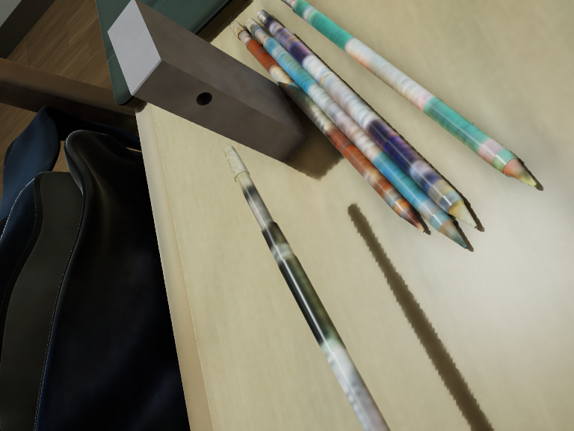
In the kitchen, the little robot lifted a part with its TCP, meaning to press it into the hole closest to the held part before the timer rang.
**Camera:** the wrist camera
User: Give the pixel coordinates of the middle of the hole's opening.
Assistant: [204, 98]

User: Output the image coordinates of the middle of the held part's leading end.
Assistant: [227, 149]

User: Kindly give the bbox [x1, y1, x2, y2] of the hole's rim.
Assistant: [196, 92, 212, 105]

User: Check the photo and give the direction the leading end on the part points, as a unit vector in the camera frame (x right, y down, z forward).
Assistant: [-0.43, -0.77, 0.47]

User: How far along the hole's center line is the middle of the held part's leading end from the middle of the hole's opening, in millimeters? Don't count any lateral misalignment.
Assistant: 30.1 mm

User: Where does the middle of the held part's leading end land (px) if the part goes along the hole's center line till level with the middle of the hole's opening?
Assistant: [205, 102]

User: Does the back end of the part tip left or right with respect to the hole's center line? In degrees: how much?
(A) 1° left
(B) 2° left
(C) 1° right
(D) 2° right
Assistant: D

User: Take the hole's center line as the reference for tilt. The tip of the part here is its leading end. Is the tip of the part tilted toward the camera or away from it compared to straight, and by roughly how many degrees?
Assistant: Toward the camera, 3°

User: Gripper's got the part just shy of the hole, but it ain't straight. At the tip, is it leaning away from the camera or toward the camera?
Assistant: Toward

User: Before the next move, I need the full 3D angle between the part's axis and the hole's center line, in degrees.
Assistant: 4°
